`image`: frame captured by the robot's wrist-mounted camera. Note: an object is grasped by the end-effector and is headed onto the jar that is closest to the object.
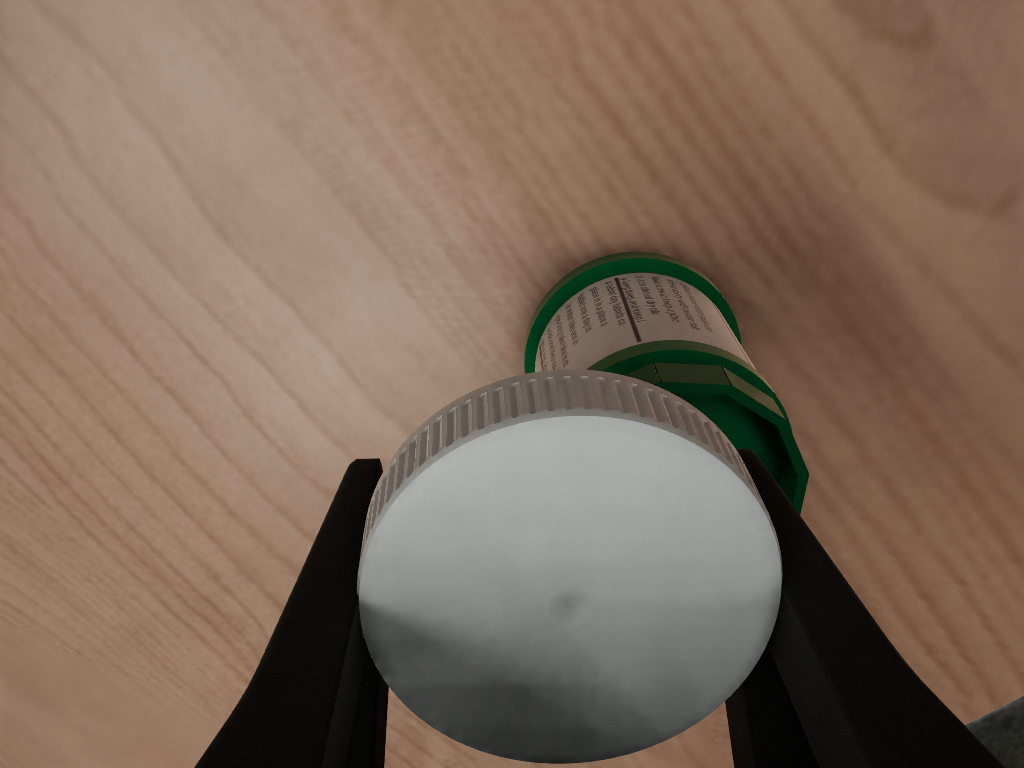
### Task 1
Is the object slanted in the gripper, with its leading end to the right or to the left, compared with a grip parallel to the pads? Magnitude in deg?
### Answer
0 deg

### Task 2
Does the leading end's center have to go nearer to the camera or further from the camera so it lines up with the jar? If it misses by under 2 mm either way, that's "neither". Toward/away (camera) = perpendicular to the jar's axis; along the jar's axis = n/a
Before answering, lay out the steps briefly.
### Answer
Leading end at (563, 551), jar at (677, 498)
Gap along the axis ≈ 28.1 mm
Pushed straight on, it lands at (548, 426)
Its miss has a component of 98.8 px nearer to the camera
Scale that way ≈ 6.52 px/mm
Offset = 98.8 / 6.52 = 15.2 mm
Answer: Further

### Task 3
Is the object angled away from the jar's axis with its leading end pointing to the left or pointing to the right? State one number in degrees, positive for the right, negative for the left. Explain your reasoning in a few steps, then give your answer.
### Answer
Leading end at (563, 551)
10 mm back along its center line: (572, 611)
If it were straight, that would be at (570, 613)
The difference has a component of 2.3 px to the right
At about 10.61 px/mm, that's 2.3 / 10.61 = 0.2 mm
Its rear end leans asin(0.2 / 10) = 1° that way, so its leading end points to the left
Answer: -1

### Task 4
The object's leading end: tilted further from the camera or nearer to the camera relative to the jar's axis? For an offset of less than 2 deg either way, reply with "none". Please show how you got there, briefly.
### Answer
If it were straight, the object would be seen about 35° from end-on
It's seen about 34° from end-on
Its rear end leans 35 - 34 = 1° nearer to the camera, so its leading end points further from the camera
Answer: none
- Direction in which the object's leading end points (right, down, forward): [-0.04, -0.41, 0.91]
